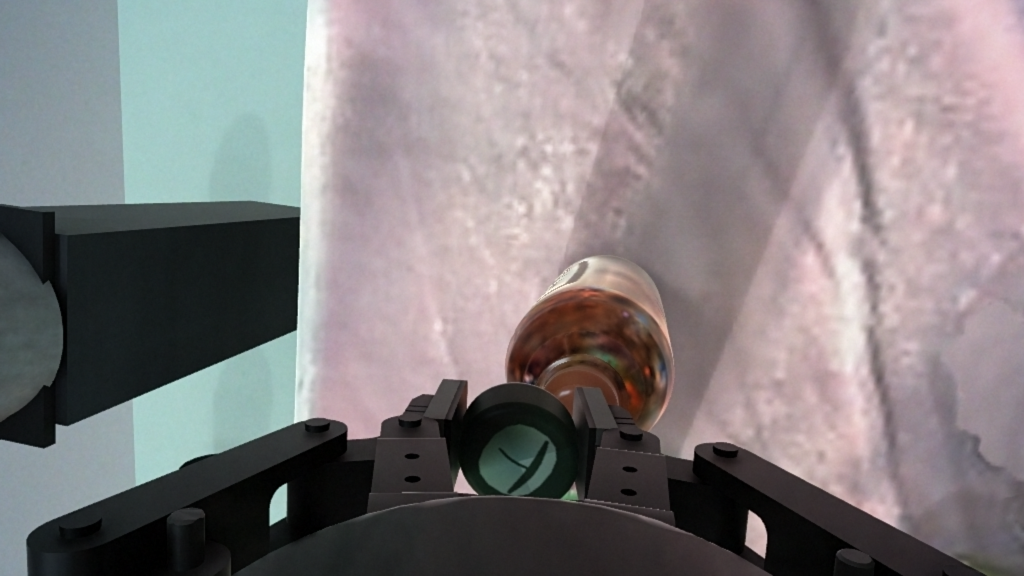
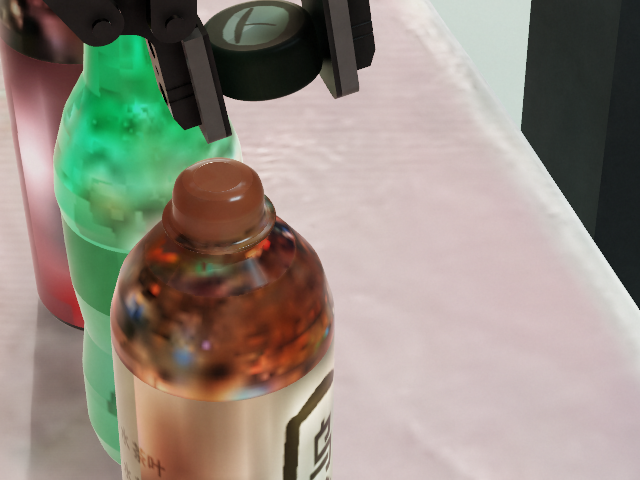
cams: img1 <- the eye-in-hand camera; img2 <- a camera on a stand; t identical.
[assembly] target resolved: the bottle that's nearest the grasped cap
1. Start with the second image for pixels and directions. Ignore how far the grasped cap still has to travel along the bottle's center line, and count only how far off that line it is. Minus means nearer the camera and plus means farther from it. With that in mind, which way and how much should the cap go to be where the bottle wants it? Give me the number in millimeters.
+2.5 mm
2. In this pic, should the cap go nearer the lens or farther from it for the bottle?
Farther
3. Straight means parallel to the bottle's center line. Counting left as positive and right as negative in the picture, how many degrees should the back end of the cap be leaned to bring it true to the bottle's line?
-10°
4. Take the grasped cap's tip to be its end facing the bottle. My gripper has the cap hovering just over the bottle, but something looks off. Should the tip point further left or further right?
Further left.
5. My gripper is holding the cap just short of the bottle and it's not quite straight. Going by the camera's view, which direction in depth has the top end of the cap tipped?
Away from the camera
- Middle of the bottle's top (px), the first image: (576, 415)
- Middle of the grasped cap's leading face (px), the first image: (518, 431)
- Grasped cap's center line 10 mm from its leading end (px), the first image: (517, 449)
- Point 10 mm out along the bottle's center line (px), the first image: (574, 426)
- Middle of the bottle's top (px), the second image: (217, 176)
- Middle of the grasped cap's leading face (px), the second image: (267, 73)
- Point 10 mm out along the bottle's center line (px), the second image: (216, 148)
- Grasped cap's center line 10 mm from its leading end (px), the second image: (260, 42)
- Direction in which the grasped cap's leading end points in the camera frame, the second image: [0.17, 0.78, 0.60]
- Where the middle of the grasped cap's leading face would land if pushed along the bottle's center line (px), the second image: (269, 180)
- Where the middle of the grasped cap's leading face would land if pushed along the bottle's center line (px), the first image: (537, 390)
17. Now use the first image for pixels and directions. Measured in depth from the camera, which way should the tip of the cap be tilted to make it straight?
Away from the camera
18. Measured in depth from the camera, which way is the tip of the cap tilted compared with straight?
Toward the camera
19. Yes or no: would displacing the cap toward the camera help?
No
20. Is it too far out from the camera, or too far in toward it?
Too far in toward the camera, 3.2 mm.
